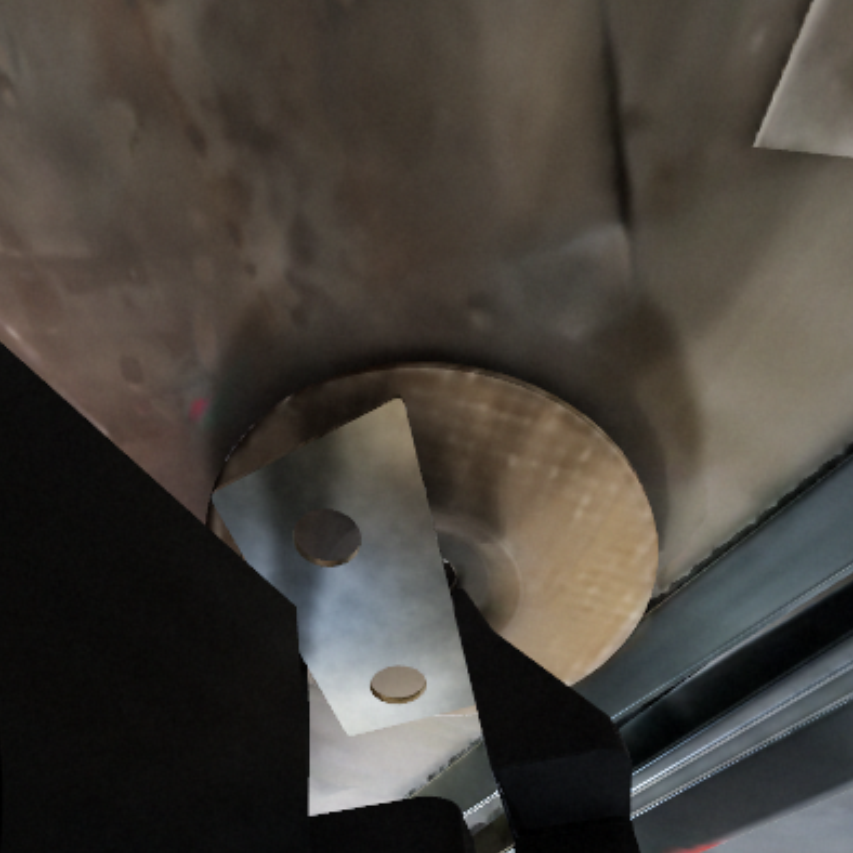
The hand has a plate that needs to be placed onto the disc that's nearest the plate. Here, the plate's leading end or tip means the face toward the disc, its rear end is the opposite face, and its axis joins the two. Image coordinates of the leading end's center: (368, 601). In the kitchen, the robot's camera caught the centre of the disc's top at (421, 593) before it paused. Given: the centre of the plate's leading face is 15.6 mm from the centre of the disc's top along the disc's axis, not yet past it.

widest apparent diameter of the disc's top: 451 px
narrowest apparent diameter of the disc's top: 341 px
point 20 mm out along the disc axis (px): (416, 638)
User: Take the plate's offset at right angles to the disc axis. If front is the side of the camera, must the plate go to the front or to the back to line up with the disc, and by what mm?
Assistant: To the back, 7.7 mm.
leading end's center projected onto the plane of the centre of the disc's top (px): (376, 567)
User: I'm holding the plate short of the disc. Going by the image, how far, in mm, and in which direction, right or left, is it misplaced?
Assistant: 15.8 mm, left
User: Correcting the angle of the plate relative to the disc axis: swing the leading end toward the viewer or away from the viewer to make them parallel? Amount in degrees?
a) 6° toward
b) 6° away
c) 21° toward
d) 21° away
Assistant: a
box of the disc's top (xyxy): [206, 372, 655, 717]
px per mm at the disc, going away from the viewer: 2.2
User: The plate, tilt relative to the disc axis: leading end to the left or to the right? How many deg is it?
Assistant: left, 8°
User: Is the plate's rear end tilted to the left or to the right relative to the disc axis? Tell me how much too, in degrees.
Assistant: right, 8°
